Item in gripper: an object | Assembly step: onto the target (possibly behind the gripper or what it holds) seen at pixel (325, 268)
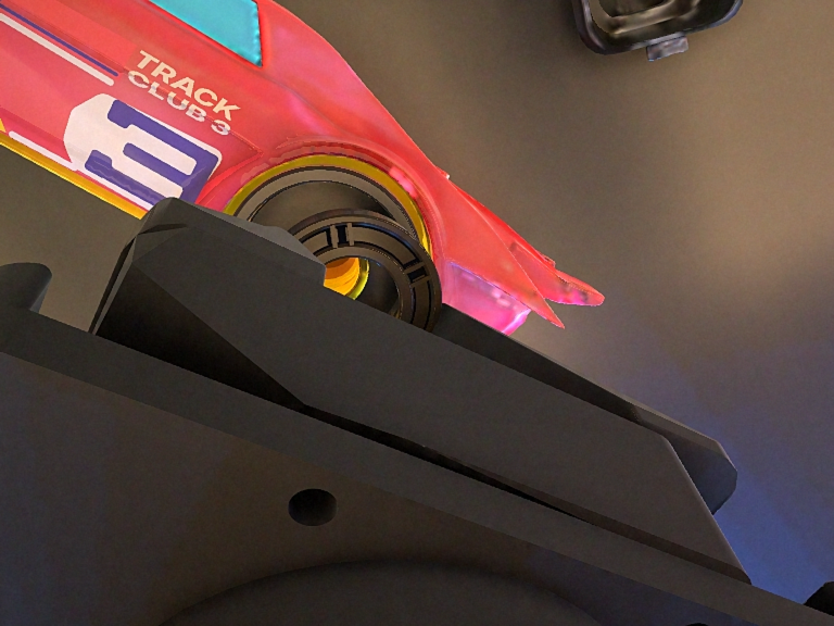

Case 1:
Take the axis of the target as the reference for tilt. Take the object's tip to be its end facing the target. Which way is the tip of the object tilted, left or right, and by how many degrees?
Left, 6.0 degrees
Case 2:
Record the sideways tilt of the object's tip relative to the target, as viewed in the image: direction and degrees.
Left, 6.0°
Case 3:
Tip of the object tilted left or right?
Left
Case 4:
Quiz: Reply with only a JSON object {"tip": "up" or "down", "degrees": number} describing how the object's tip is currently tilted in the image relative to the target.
{"tip": "up", "degrees": 4.2}
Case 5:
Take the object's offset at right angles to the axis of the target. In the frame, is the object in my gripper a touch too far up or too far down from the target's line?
down
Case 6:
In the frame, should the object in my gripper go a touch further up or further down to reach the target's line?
up
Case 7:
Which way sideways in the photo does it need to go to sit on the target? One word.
left
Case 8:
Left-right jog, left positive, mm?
4.8 mm
